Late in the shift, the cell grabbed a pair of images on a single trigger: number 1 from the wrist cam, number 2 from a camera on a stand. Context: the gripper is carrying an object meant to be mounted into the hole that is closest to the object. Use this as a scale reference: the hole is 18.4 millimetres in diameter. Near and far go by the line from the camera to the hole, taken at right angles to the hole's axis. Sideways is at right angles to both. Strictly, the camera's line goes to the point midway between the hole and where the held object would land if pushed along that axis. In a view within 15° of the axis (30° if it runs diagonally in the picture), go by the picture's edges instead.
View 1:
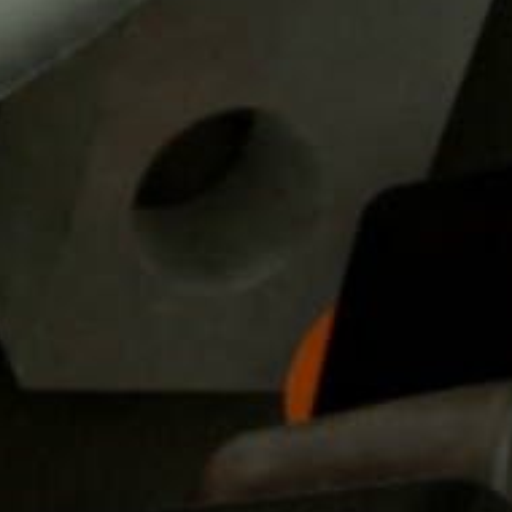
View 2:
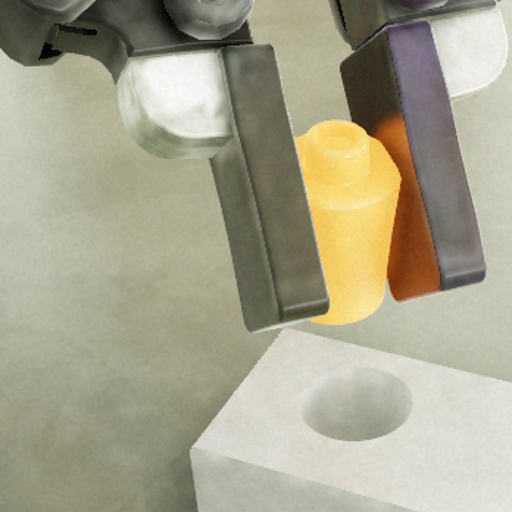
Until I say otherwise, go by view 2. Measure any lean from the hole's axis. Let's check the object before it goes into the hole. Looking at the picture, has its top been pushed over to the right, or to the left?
Right
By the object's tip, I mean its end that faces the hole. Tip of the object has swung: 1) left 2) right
1
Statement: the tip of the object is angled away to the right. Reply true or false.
false
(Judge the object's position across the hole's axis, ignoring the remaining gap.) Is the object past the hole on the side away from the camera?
No
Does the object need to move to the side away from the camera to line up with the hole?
Yes
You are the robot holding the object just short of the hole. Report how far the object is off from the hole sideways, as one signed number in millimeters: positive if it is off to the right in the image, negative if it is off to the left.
-2.6 mm
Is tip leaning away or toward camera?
away
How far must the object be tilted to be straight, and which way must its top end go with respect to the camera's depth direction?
6.4 degrees, top end away from the camera
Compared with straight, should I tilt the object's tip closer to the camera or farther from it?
Closer to the camera.
